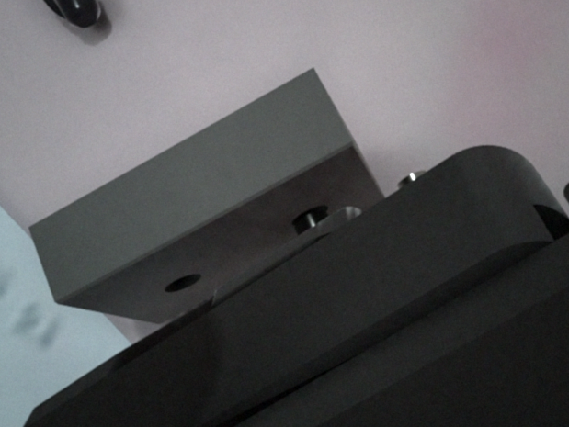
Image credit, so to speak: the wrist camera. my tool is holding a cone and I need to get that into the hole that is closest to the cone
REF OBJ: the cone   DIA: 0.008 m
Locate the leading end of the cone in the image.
[310, 220]
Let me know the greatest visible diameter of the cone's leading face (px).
36 px
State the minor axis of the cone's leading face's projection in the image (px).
15 px
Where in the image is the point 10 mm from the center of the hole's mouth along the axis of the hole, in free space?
[329, 256]
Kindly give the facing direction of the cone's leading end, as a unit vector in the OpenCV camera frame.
[-0.40, -0.82, 0.41]
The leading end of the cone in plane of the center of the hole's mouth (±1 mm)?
Yes
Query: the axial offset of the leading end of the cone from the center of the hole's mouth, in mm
0.5 mm
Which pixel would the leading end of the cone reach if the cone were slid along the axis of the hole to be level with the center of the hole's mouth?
[309, 218]
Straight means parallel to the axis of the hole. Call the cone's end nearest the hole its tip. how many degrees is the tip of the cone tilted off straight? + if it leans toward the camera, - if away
-6°
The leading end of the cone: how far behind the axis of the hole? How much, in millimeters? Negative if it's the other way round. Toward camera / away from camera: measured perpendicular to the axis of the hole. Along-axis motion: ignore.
1.5
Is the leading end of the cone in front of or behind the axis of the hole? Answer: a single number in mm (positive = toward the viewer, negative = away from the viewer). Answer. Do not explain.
-1.5
